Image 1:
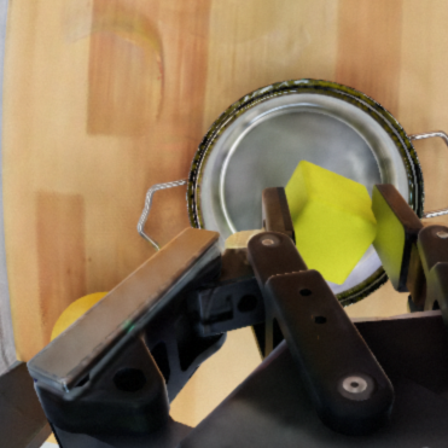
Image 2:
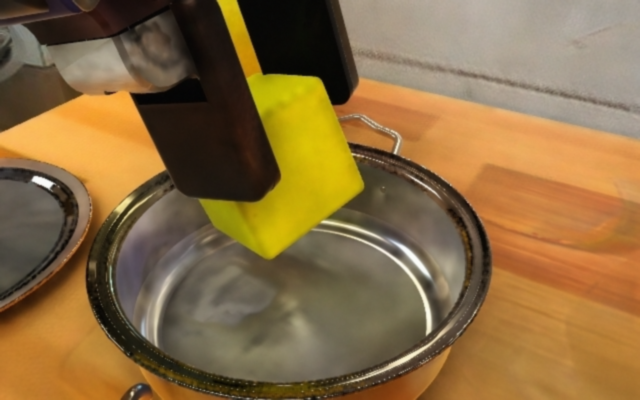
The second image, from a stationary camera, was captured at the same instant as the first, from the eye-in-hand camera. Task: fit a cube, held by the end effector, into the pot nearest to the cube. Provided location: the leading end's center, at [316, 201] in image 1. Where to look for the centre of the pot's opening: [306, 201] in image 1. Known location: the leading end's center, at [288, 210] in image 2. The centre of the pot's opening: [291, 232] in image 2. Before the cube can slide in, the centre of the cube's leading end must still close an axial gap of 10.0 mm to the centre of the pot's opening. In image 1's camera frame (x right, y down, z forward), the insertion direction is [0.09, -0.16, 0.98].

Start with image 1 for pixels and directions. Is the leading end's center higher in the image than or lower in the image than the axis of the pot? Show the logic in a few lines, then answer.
Leading end at [316, 201], pot at [306, 201]
Gap along the axis ≈ 10.0 mm
Pushed straight in, it lands at [315, 197]
Its miss has a component of 4.1 px up in the image
Scale that way ≈ 2.39 px/mm
Offset = 4.1 / 2.39 = 1.7 mm
So: higher
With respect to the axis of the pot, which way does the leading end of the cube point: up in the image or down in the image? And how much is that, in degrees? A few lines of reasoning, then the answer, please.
Leading end at [316, 201]
20 mm back along its center line: [324, 230]
If it were straight, that would be at [319, 211]
The difference has a component of 19.9 px down in the image
At about 2.76 px/mm, that's 19.9 / 2.76 = 7.2 mm
Its tail end leans asin(7.2 / 20) = 21° that way, so its leading end points up in the image
So: up, 21°
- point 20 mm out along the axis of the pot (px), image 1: [308, 210]
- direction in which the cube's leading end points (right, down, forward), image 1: [0.00, -0.51, 0.86]
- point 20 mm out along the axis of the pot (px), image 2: [288, 166]
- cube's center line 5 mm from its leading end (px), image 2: [279, 193]
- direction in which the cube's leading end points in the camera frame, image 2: [0.37, 0.81, 0.46]
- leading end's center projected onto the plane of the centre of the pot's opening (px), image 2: [289, 242]
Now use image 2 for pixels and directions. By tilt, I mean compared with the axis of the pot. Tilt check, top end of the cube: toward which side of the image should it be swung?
Right
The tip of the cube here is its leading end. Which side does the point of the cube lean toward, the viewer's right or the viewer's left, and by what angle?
The viewer's right, 21°
